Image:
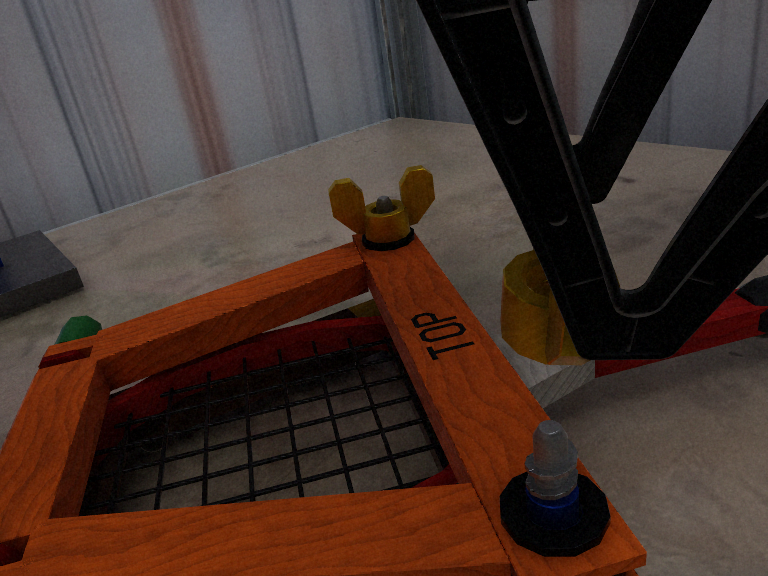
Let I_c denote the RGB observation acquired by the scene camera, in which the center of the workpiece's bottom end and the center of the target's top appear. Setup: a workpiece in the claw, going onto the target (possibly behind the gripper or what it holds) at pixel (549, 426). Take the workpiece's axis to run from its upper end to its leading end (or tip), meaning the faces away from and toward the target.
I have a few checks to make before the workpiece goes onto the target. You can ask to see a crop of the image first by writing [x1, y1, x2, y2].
[430, 230, 680, 480]
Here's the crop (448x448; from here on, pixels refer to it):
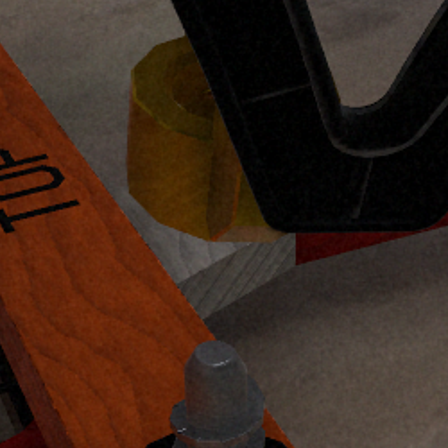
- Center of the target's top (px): (214, 352)
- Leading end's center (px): (222, 181)
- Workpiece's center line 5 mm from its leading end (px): (225, 147)
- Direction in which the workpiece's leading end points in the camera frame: [0.06, 0.81, 0.58]
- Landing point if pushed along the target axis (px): (227, 357)
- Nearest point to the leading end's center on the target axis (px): (207, 177)

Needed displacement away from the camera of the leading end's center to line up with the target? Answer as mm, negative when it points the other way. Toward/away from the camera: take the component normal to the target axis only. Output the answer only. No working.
+0.9

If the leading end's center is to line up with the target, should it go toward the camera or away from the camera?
Away

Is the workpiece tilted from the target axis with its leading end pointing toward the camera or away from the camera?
Away

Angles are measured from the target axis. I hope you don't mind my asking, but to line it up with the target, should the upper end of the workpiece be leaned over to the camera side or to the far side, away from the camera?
Far side

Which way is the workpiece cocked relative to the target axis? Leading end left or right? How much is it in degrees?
Left, 6°

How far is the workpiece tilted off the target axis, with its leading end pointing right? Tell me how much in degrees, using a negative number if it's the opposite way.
-6
